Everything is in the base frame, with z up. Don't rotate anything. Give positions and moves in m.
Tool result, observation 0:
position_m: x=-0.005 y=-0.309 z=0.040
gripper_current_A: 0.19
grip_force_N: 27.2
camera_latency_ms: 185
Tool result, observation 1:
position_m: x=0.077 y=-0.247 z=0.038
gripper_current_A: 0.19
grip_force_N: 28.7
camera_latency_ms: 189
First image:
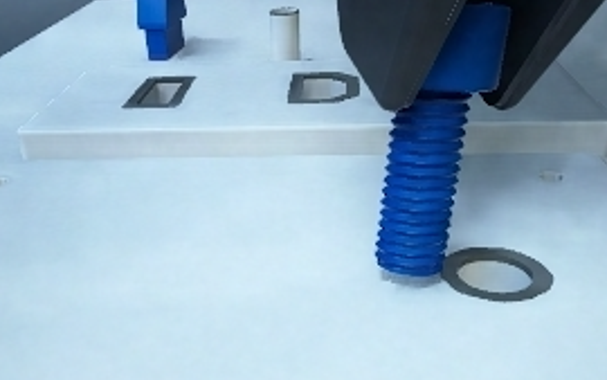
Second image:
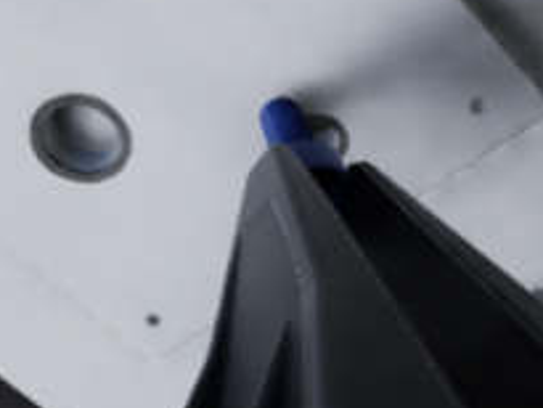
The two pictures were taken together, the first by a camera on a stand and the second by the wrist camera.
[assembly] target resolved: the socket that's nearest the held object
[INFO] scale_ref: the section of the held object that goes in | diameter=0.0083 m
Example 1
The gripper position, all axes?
x=0.077 y=-0.247 z=0.038
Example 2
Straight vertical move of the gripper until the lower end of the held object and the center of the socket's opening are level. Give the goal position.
x=0.077 y=-0.247 z=0.036
